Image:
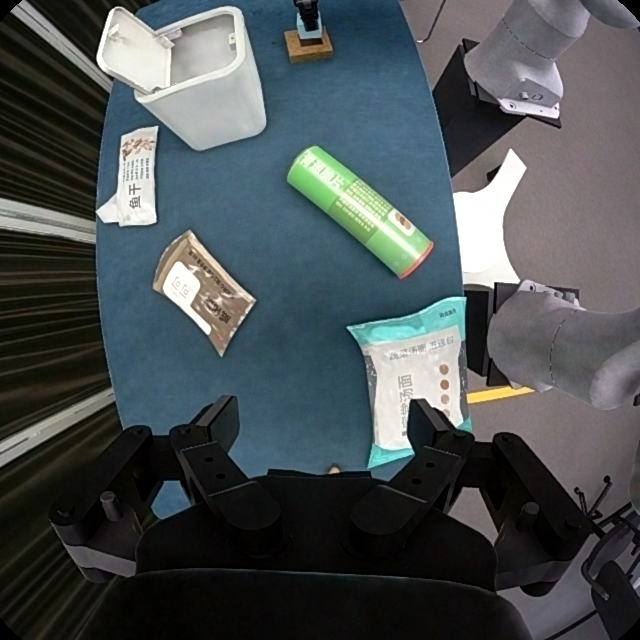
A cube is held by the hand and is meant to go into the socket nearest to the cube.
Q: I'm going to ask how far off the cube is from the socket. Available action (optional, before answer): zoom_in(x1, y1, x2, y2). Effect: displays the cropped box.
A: zoom_in(260, 0, 360, 100)
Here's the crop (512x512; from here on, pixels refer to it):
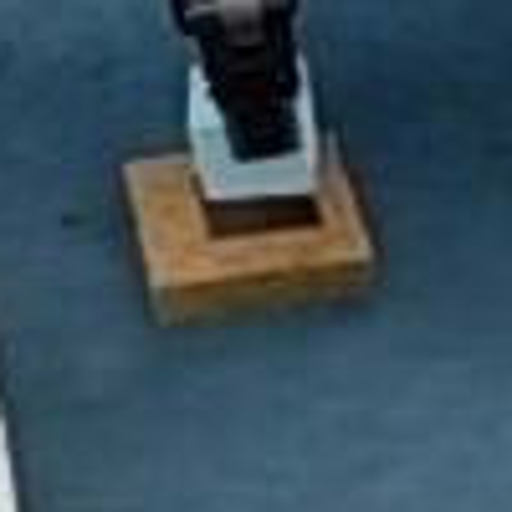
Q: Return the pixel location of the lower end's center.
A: (260, 164)
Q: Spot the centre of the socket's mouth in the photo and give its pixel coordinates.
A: (257, 199)
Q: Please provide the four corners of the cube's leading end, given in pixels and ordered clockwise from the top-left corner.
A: (208, 138), (314, 129), (314, 193), (205, 201)
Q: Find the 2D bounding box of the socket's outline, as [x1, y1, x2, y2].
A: [194, 161, 322, 240]
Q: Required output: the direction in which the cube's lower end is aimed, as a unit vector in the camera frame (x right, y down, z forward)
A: [0.10, -0.12, 0.99]
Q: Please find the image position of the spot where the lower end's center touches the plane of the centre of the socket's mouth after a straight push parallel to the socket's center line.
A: (263, 202)
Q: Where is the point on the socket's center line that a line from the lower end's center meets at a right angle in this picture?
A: (255, 162)
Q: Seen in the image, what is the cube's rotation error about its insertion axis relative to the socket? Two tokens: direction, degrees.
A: clockwise 10.6
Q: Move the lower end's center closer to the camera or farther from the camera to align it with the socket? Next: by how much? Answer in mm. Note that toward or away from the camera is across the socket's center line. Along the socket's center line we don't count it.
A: Can't tell exactly from this view: probably between 7.0 mm closer and 6.0 mm farther. A closer look or another angle would help.
